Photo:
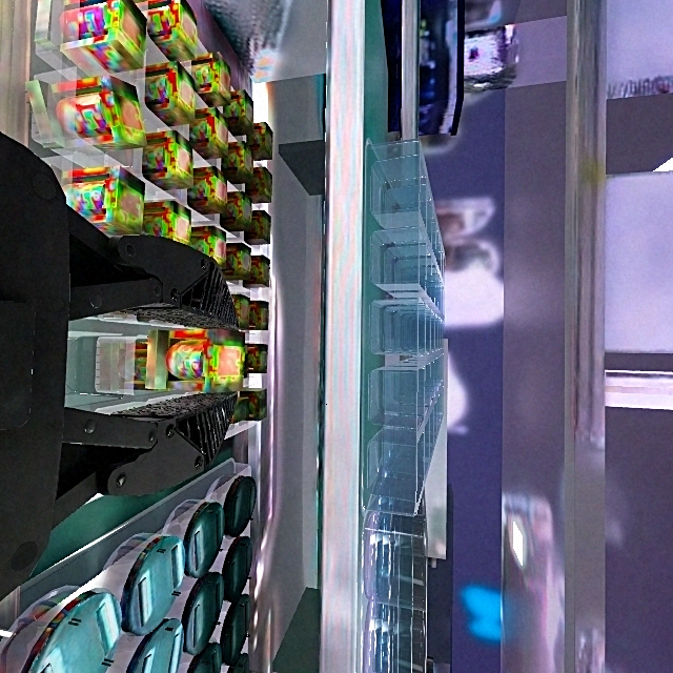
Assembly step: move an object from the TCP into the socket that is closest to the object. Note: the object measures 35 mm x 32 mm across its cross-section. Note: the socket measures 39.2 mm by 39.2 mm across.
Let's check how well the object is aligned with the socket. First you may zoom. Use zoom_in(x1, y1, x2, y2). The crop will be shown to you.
zoom_in(0, 170, 340, 510)
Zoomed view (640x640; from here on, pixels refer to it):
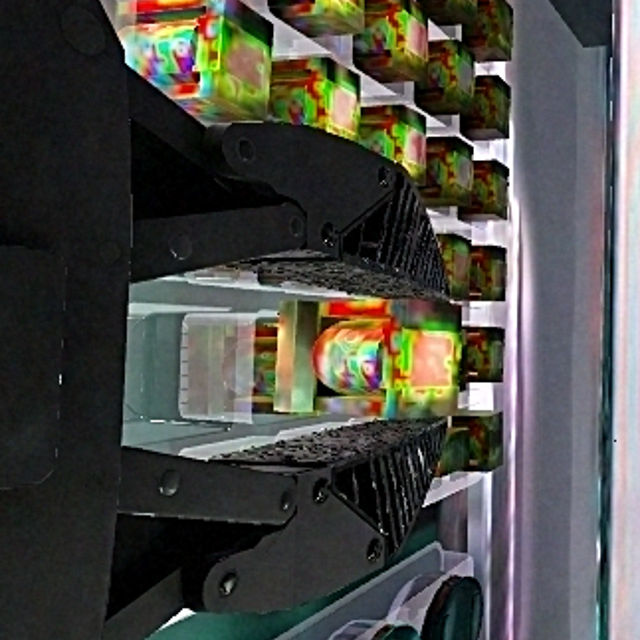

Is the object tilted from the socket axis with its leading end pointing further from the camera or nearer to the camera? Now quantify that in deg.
further, 21°

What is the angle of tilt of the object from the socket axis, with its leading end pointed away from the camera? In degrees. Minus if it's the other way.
21

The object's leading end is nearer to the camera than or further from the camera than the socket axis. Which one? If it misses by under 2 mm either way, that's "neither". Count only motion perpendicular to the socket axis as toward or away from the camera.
further

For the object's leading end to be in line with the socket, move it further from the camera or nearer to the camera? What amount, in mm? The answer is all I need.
nearer, 15.9 mm

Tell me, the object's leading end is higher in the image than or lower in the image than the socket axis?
higher

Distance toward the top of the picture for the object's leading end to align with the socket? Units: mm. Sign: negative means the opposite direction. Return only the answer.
-6.3

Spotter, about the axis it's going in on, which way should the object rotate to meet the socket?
Counterclockwise

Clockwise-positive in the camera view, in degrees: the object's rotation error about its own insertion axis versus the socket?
2°

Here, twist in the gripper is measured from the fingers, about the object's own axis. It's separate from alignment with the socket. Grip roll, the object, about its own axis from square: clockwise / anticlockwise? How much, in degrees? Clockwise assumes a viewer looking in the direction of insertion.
clockwise, 1°

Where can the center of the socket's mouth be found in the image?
[183, 372]

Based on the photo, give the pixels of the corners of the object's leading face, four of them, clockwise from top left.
[276, 311], [367, 318], [363, 395], [271, 398]

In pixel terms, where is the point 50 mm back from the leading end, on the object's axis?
[428, 358]

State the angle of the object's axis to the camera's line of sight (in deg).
32°

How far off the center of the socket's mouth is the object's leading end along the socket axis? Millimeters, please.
36.0 mm

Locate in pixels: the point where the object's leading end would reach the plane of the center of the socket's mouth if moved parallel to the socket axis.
[226, 353]

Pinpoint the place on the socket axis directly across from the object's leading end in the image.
[285, 375]

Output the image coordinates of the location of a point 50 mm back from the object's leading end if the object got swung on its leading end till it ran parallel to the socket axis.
[468, 360]

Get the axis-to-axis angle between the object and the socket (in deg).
21°
